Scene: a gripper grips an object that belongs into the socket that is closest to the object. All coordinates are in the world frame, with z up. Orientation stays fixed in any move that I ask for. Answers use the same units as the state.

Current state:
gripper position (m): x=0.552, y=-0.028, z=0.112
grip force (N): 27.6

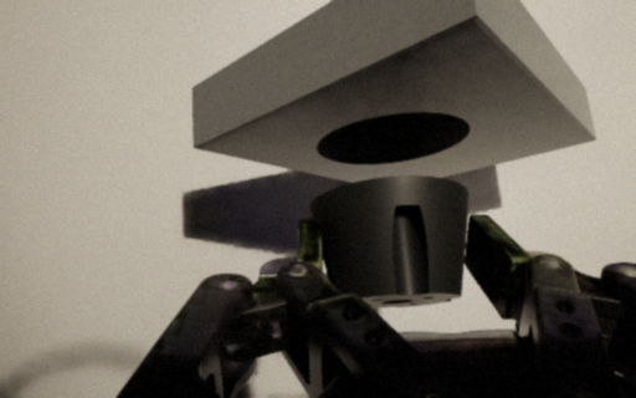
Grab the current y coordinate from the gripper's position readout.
-0.028 m

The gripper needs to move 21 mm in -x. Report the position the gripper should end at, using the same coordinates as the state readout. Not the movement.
x=0.531, y=-0.028, z=0.112
